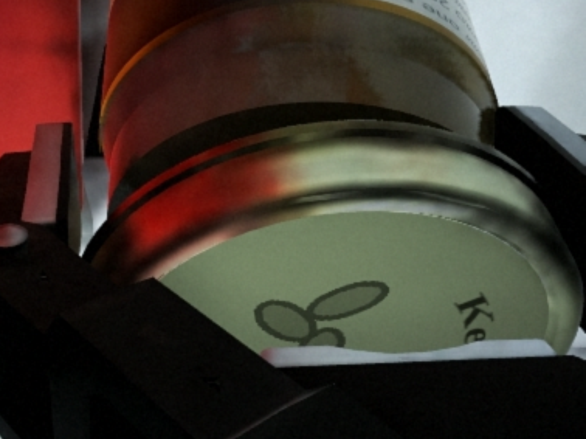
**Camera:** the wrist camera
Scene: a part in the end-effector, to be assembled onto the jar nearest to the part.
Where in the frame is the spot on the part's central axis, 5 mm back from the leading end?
[317, 322]
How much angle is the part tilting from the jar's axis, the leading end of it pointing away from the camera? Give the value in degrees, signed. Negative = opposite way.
5
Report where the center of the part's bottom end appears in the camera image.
[310, 295]
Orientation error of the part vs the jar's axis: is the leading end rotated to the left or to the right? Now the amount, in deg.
Left, 7 deg
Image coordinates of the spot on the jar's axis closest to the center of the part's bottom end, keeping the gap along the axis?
[309, 310]
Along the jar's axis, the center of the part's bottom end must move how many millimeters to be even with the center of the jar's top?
15.0 mm
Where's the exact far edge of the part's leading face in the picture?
[325, 417]
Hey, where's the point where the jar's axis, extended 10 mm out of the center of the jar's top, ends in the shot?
[306, 283]
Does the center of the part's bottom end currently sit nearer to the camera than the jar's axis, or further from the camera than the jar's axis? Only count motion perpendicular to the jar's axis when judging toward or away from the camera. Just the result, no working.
Nearer
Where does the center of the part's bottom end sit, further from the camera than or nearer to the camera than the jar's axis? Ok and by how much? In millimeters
Nearer, 4.9 mm
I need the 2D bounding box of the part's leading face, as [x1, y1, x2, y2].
[71, 118, 558, 421]
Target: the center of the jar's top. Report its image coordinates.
[300, 232]
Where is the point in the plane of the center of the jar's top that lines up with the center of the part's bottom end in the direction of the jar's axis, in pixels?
[302, 216]
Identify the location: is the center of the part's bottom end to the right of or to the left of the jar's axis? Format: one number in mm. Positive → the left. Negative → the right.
-0.5
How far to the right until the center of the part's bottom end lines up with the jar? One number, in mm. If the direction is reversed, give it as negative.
-0.5
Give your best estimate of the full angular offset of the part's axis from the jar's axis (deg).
9 deg
